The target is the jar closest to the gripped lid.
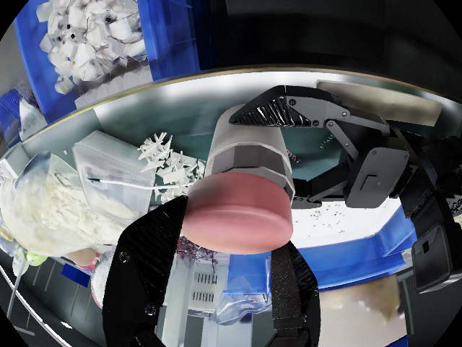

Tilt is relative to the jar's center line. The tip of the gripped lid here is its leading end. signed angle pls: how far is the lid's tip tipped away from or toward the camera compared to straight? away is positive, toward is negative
-4°
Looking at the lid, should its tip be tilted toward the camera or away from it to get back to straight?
away
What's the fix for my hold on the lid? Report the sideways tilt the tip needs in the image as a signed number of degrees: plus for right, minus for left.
-2°
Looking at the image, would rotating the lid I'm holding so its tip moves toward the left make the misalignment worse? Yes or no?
No
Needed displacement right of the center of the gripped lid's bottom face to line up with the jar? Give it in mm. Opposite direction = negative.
8.4
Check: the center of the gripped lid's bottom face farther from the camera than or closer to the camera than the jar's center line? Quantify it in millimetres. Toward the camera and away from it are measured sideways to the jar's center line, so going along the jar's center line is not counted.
farther, 0.8 mm
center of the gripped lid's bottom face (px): (237, 206)
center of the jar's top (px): (248, 200)
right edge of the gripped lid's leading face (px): (289, 208)
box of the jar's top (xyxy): [202, 166, 295, 224]
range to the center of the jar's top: 14.3 cm
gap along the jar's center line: 5.4 mm
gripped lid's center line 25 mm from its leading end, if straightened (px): (236, 236)
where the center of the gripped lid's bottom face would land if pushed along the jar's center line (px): (237, 201)
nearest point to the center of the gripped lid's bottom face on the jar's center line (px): (248, 206)
